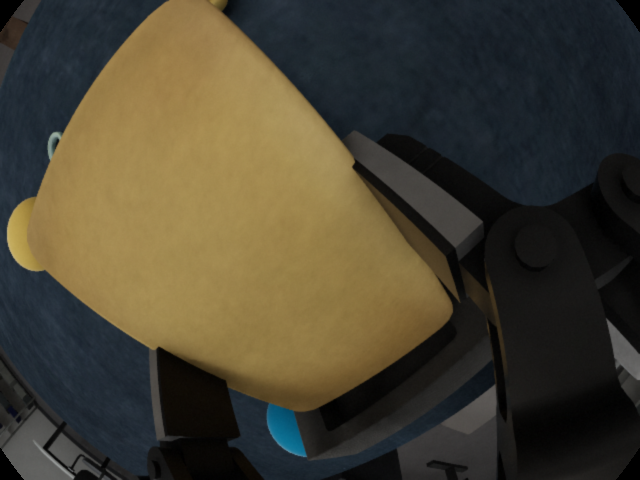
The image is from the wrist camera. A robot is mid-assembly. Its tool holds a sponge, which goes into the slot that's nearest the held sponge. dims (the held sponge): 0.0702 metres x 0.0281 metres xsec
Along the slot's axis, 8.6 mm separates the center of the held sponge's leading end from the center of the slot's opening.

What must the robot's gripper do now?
Swing the sponge's tail end 12° toward the bottom of the picture and 4° further from the camera, pivoting on its leading end. Shift the sponge 7 mm toward the bottom of the picture and 2 mm further from the camera. Then push it straight in.
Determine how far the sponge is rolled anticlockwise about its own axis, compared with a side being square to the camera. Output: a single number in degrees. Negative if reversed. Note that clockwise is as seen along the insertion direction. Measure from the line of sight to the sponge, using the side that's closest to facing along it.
-25
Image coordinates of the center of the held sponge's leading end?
(366, 346)
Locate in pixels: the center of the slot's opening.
(372, 365)
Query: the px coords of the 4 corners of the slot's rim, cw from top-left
(309, 381), (416, 281), (459, 333), (327, 433)
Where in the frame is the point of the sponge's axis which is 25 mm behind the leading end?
(326, 319)
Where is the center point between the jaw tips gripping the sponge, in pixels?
(256, 260)
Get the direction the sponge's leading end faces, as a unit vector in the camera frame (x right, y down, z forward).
[0.62, 0.61, 0.49]
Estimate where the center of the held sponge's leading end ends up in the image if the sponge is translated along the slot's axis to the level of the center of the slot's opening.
(379, 349)
